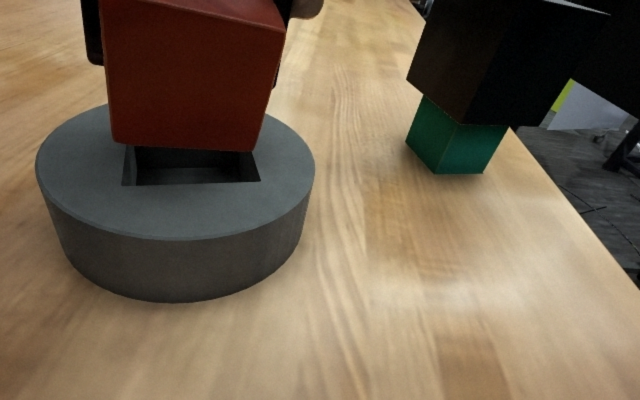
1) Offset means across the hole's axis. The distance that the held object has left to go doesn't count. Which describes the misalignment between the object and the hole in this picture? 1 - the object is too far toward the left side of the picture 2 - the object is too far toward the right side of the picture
1
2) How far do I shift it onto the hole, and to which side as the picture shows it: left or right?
2.2 mm to the right
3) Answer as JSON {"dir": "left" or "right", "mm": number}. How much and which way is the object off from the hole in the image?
{"dir": "left", "mm": 2.2}
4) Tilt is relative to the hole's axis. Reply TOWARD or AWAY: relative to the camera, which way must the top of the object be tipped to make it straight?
AWAY
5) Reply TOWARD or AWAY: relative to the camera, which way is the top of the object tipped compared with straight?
TOWARD
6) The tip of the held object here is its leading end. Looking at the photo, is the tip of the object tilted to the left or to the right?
To the left.
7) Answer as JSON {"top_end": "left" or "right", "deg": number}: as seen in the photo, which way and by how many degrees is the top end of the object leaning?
{"top_end": "right", "deg": 6}
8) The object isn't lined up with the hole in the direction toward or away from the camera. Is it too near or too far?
Too far
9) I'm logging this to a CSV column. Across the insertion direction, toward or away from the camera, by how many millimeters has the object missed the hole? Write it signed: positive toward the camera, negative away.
-4.4
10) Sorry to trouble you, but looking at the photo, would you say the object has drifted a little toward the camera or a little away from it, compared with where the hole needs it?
away
